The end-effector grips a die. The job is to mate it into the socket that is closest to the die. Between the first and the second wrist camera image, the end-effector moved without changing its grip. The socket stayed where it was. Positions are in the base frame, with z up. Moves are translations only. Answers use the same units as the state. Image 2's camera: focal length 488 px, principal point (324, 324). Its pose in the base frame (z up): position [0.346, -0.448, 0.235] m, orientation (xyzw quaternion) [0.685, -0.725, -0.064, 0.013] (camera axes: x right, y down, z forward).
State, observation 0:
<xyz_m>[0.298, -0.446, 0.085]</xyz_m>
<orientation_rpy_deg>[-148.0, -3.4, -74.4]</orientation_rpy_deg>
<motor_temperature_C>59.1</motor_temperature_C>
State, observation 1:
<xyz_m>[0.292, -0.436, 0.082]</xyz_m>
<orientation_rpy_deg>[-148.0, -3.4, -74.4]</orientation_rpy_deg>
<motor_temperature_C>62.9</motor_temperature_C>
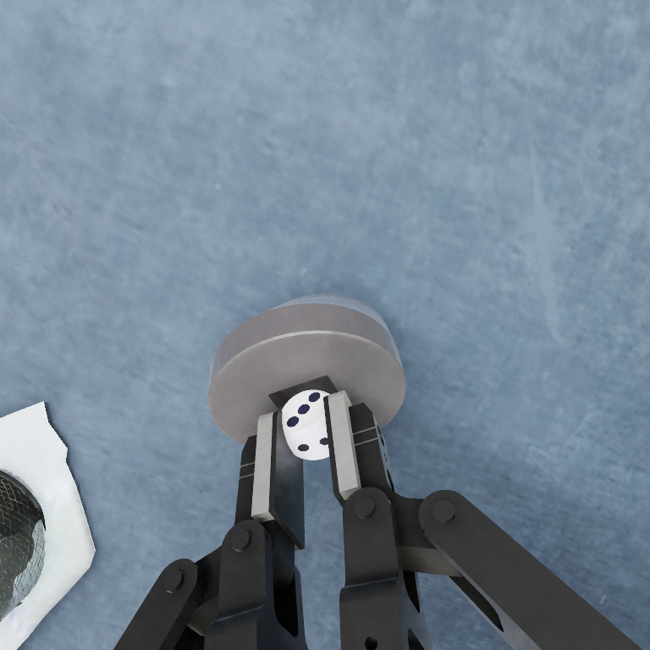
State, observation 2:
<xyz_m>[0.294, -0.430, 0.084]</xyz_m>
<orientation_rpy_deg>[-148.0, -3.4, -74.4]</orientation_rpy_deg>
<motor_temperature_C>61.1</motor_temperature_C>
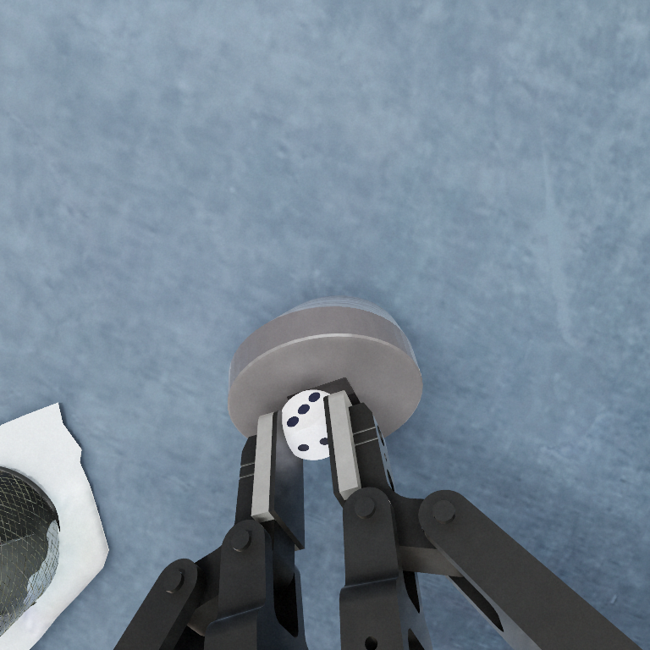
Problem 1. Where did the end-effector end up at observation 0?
[0.298, -0.446, 0.085]
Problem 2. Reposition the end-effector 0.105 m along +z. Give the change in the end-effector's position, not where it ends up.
[0.000, 0.000, 0.105]
